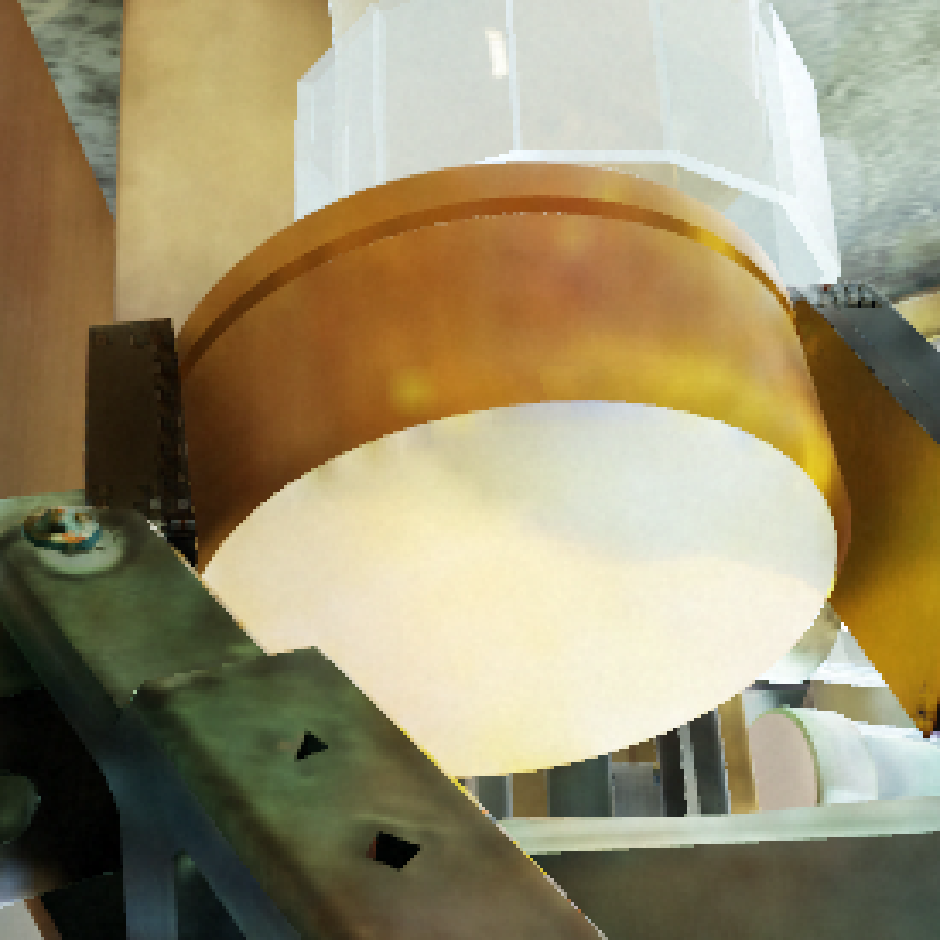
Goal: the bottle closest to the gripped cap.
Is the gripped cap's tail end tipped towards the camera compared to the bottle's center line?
Yes

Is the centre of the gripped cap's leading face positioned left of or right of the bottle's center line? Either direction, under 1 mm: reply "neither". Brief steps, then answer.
Leading end at (470, 388), bottle at (556, 308)
Gap along the axis ≈ 9.7 mm
Pushed straight on, it lands at (465, 293)
Its miss has a component of 89.8 px left
Scale that way ≈ 11.45 px/mm
Offset = 89.8 / 11.45 = 7.8 mm
=> Left

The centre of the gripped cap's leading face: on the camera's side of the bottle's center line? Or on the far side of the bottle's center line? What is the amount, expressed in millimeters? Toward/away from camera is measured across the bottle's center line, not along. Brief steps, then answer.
Leading end at (470, 388), bottle at (556, 308)
Gap along the axis ≈ 9.7 mm
Pushed straight on, it lands at (465, 293)
Its miss has a component of 22.0 px towards the camera
Scale that way ≈ 5.94 px/mm
Offset = 22.0 / 5.94 = 3.7 mm
=> 3.7 mm to the camera's side
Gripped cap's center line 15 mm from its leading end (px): (497, 523)
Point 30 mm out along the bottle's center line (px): (580, 620)
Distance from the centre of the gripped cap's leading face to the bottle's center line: 8.7 mm
